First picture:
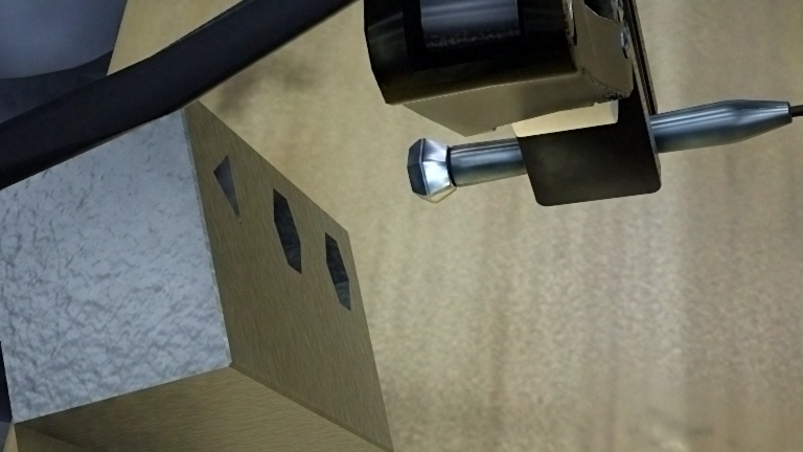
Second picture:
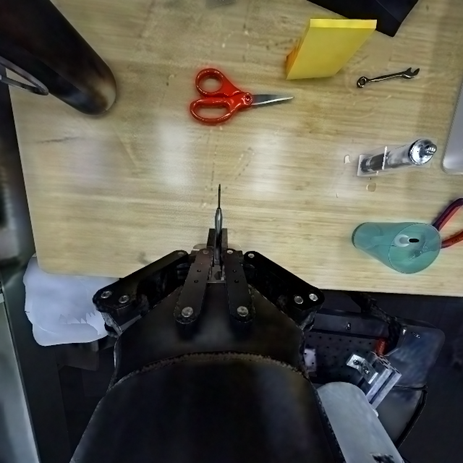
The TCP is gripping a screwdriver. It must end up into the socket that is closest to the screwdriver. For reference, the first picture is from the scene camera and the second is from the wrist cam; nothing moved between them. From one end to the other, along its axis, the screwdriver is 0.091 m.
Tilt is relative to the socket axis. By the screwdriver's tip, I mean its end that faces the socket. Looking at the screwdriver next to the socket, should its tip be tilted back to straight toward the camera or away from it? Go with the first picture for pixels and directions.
Its tip should be tilted back toward the camera.
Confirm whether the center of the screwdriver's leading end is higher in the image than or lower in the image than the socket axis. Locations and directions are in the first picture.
higher
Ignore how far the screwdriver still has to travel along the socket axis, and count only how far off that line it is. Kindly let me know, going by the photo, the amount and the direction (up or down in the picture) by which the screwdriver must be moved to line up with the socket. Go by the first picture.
Down, 4 mm
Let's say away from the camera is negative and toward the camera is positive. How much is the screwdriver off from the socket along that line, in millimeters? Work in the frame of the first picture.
+4 mm
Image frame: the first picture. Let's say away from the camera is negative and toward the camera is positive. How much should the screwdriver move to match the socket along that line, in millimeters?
-4 mm
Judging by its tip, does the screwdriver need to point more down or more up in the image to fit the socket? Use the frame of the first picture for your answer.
down
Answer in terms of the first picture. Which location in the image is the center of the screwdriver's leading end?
(413, 173)
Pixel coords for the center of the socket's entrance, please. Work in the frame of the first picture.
(287, 231)
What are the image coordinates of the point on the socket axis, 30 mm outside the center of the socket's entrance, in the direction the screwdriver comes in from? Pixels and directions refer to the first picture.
(442, 188)
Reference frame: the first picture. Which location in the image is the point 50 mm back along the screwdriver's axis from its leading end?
(687, 129)
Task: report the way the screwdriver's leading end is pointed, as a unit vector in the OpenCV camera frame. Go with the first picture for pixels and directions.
[-0.95, 0.15, 0.27]
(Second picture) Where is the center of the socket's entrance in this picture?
(220, 275)
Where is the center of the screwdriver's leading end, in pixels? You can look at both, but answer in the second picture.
(217, 262)
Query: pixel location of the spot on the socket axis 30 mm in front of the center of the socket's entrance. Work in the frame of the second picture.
(217, 257)
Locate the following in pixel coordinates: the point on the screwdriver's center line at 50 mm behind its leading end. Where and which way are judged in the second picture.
(218, 224)
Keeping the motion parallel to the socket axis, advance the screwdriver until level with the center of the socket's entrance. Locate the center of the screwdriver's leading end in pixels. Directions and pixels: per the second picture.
(219, 278)
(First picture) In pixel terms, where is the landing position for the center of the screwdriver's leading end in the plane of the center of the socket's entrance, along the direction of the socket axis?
(277, 211)
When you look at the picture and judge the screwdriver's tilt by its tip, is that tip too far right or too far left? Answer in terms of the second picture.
The tip is too far left.
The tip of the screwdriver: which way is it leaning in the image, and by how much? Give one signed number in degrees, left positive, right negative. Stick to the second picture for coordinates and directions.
8°
